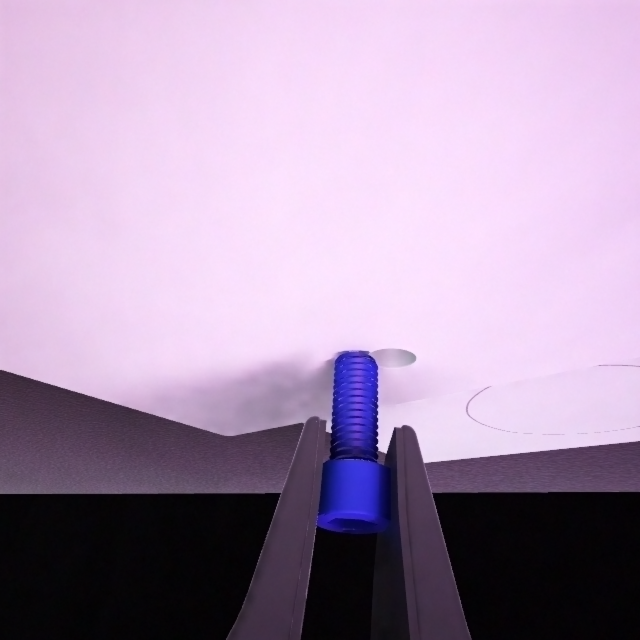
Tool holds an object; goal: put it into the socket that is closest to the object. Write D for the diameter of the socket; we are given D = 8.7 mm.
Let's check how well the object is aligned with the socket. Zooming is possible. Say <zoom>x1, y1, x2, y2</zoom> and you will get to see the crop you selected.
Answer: <zoom>200, 290, 440, 530</zoom>
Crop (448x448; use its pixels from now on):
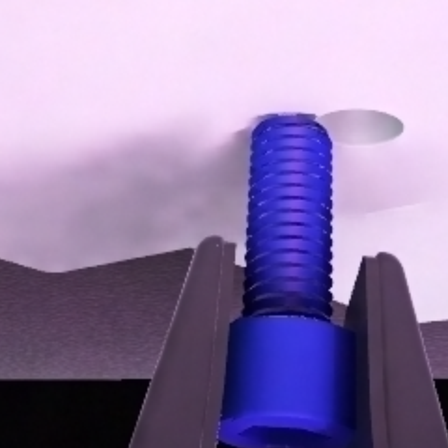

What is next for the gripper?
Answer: Tilt the object's back end 8° away from the camera, pivoting on its leading end. Move the object 6.4 mm right and 0.7 mm away from the camera. Then slide it straight in.

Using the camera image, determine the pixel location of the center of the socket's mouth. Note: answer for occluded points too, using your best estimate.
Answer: (357, 129)

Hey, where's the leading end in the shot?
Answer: (291, 137)

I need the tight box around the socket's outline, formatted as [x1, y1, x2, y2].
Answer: [312, 110, 402, 146]

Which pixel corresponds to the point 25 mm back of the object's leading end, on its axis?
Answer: (285, 401)

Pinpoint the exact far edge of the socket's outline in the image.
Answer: (355, 146)

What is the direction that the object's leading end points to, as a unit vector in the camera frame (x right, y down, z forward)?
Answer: [0.07, -0.81, 0.59]

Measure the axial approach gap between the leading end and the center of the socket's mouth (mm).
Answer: 1.3 mm

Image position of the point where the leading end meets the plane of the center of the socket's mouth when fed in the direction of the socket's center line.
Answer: (292, 125)

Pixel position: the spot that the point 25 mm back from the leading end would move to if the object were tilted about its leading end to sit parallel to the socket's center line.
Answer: (284, 409)
